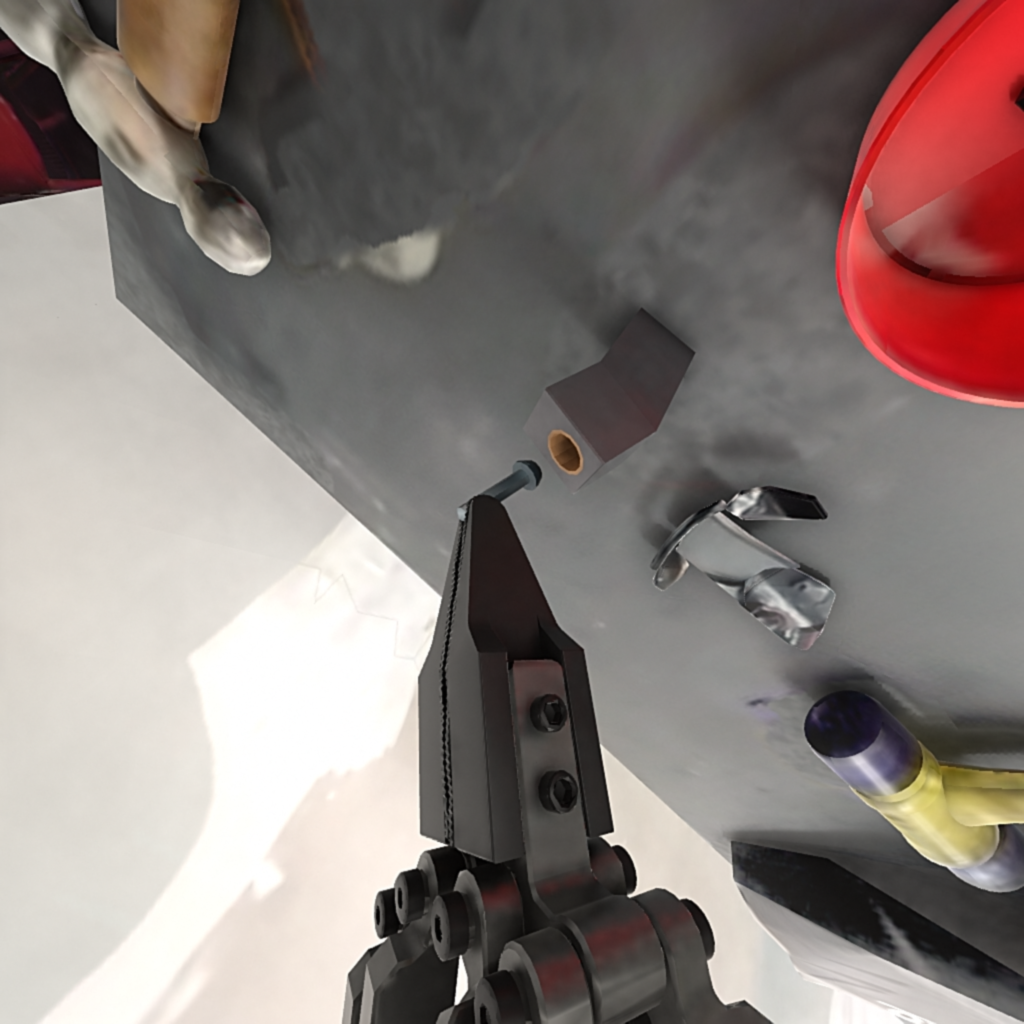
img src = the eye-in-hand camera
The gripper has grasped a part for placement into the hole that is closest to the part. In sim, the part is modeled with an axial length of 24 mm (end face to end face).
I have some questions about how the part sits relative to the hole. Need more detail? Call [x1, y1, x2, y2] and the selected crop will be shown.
[410, 310, 640, 540]
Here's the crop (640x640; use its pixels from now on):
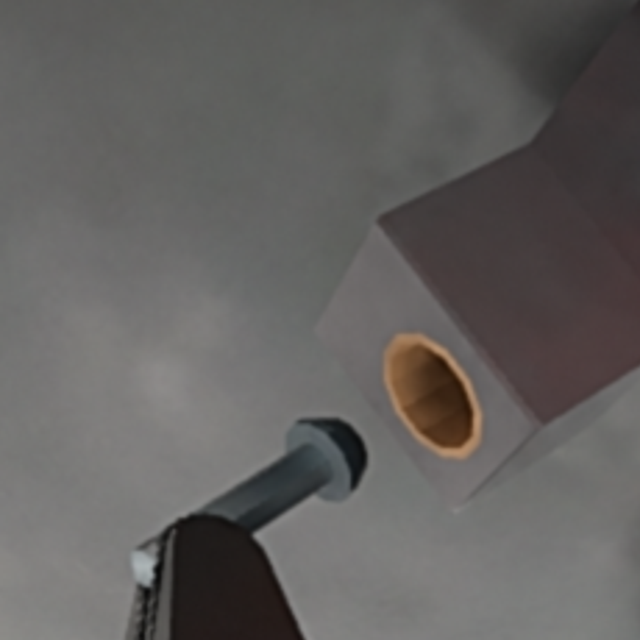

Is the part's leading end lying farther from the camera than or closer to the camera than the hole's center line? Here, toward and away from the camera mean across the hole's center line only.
Farther

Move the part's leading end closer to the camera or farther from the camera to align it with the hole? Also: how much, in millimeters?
Closer, 5.3 mm

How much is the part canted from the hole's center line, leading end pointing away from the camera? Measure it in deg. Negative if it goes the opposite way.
7

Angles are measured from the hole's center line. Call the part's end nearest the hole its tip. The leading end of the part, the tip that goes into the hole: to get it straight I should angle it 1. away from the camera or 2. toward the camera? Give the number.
2

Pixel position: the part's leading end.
x=347, y=443

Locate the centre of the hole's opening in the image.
x=431, y=396

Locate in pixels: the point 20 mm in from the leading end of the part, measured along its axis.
x=172, y=557

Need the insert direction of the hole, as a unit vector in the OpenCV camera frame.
[0.77, -0.47, 0.43]

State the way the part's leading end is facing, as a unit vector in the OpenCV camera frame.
[0.69, -0.48, 0.54]

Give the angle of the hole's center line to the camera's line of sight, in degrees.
55 degrees

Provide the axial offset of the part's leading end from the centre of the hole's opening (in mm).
6.0 mm

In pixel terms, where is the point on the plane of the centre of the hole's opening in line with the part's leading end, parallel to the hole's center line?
x=399, y=413
